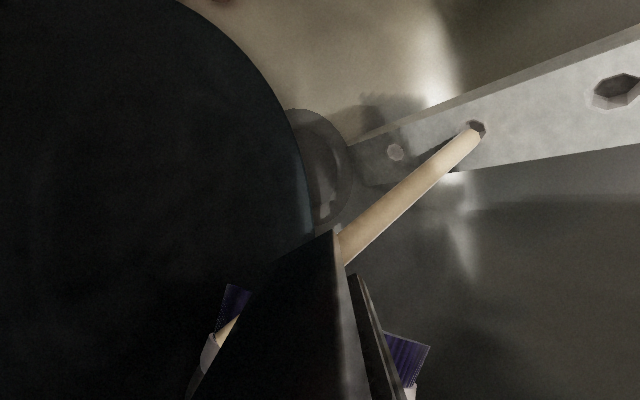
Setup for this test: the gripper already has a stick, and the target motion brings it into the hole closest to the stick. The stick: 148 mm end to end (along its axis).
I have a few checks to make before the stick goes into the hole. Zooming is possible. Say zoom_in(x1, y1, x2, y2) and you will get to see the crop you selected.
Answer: zoom_in(410, 80, 510, 180)
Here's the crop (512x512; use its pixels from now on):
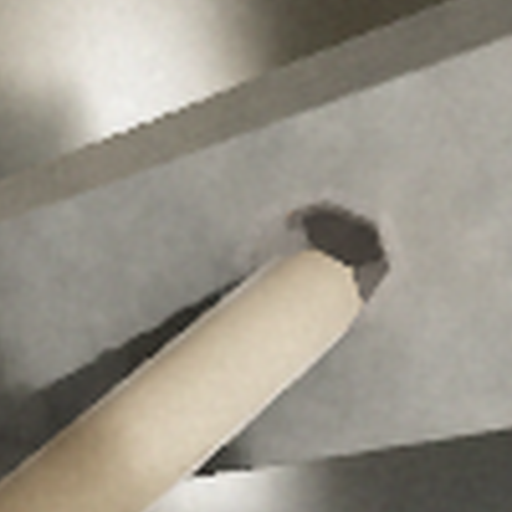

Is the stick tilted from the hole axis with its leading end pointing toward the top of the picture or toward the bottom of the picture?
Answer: Up

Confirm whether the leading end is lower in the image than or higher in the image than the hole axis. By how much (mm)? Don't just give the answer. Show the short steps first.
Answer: Leading end at (306, 298), hole at (316, 263)
Gap along the axis ≈ 1.8 mm
Pushed straight in, it lands at (311, 291)
Its miss has a component of 28.4 px toward the bottom of the picture
Scale that way ≈ 9.36 px/mm
Offset = 28.4 / 9.36 = 3.0 mm
Final answer: Lower, 3.0 mm
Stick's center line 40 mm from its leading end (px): (98, 478)
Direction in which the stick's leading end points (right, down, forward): [0.74, -0.53, 0.42]
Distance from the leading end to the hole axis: 3.1 mm
